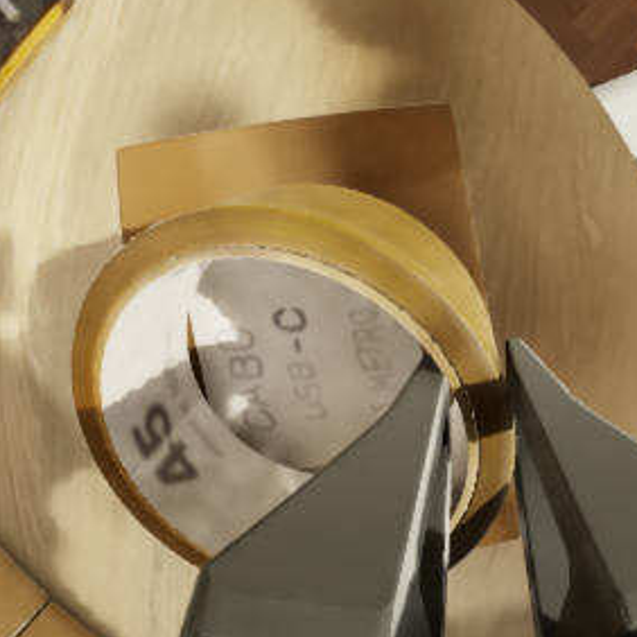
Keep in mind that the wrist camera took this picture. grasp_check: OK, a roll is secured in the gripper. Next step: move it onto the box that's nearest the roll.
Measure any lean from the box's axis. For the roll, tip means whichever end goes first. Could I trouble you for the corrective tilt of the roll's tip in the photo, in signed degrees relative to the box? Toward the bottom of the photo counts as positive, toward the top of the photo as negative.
+11°
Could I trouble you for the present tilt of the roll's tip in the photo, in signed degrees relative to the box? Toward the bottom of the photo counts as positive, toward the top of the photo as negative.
-11°
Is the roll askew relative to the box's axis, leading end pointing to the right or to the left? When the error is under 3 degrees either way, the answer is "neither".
Right
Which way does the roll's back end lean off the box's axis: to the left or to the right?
Left
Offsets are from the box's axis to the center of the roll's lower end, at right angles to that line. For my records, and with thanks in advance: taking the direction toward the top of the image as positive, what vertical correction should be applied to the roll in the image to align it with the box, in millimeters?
-6.4 mm
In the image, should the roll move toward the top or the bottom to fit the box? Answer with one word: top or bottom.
bottom
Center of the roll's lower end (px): [316, 360]
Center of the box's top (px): [310, 369]
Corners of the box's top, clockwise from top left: [116, 149], [451, 102], [521, 543], [206, 581]
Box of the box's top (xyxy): [116, 102, 521, 581]
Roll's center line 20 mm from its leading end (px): [298, 393]
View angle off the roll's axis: 27 degrees
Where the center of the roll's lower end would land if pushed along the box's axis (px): [322, 348]
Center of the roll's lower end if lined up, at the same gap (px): [303, 382]
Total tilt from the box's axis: 13 degrees
